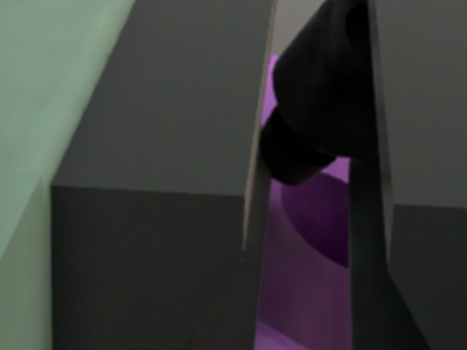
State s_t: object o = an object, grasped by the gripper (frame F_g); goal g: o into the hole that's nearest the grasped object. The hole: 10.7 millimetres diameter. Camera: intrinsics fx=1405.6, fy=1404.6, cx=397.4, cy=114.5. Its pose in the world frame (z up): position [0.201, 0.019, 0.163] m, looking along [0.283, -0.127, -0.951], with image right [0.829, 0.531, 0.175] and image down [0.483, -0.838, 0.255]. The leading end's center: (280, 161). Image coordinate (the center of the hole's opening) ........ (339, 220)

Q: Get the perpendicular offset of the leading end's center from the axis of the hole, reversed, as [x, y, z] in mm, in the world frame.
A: [7.2, 0.6, -1.7]
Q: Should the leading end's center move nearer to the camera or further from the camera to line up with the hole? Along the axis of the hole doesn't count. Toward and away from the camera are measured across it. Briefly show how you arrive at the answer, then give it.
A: Leading end at (280, 161), hole at (339, 220)
Gap along the axis ≈ 3.3 mm
Pushed straight in, it lands at (258, 190)
Its miss has a component of 27.3 px nearer to the camera
Scale that way ≈ 6.99 px/mm
Offset = 27.3 / 6.99 = 3.9 mm
So: further
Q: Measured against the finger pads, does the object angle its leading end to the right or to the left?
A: left
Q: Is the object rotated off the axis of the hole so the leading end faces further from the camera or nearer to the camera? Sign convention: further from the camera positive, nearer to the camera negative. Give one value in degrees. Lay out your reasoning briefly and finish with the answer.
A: If it were straight, the object would be seen about 59° from end-on
It's seen about 49° from end-on
Its tail end leans 59 - 49 = 10° nearer to the camera, so its leading end points further from the camera
So: 10
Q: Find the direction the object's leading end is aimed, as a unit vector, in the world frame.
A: [0.00, -0.86, -0.50]
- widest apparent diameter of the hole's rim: 137 px
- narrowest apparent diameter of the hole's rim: 73 px
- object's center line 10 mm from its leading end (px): (352, 79)
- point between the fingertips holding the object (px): (317, 62)
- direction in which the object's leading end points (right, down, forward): [-0.55, 0.59, 0.59]
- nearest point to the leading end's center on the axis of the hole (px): (362, 192)
